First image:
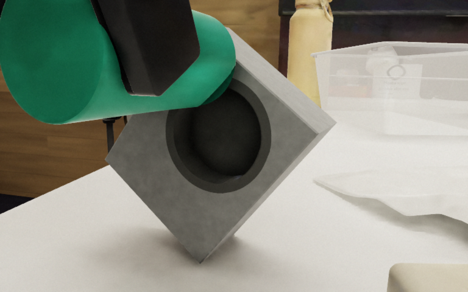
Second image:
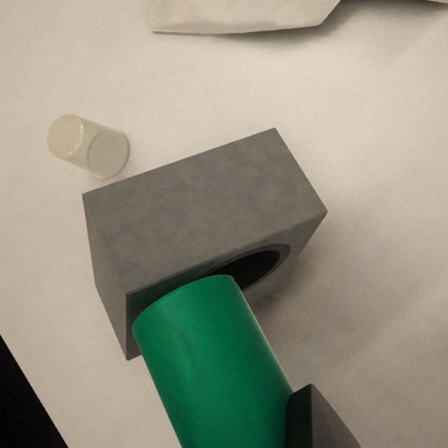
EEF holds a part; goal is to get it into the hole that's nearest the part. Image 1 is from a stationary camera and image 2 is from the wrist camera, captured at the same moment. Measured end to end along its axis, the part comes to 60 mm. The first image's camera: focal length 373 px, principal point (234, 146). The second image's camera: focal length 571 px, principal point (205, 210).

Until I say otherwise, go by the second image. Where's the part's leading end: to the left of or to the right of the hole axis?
left

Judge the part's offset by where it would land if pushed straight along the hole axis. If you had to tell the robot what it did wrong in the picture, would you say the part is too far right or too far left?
I'd say it's too far left.

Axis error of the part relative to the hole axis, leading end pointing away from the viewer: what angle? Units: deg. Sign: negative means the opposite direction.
1.2

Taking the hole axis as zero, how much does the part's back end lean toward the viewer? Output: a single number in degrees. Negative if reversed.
1.2

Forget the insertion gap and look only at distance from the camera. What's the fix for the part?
Move it away from the camera.

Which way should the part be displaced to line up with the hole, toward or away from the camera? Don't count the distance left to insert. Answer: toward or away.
away
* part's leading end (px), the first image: (196, 61)
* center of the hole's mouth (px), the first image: (214, 135)
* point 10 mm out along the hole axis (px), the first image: (200, 139)
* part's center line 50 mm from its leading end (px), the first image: (83, 50)
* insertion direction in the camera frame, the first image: [0.43, -0.17, 0.89]
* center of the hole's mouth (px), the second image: (228, 281)
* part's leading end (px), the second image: (183, 303)
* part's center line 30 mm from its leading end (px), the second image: (234, 408)
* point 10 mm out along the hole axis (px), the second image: (243, 310)
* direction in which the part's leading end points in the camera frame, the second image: [-0.44, -0.81, 0.39]
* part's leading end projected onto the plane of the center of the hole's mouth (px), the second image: (175, 285)
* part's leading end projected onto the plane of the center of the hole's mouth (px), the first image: (204, 61)
